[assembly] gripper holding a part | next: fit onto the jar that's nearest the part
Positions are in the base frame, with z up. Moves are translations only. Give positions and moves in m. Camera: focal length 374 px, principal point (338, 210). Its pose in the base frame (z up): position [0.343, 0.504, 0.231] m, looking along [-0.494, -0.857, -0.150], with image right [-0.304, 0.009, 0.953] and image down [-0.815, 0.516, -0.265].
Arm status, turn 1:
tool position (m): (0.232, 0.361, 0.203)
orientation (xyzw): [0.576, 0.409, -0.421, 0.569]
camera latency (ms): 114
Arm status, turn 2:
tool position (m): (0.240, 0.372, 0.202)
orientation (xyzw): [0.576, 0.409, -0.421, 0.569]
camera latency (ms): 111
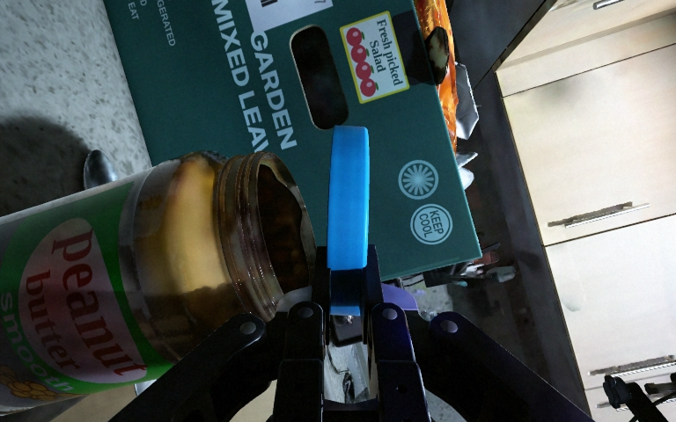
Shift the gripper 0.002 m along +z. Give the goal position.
(0.240, 0.372, 0.204)
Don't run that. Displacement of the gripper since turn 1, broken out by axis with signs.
(0.008, 0.011, -0.001)
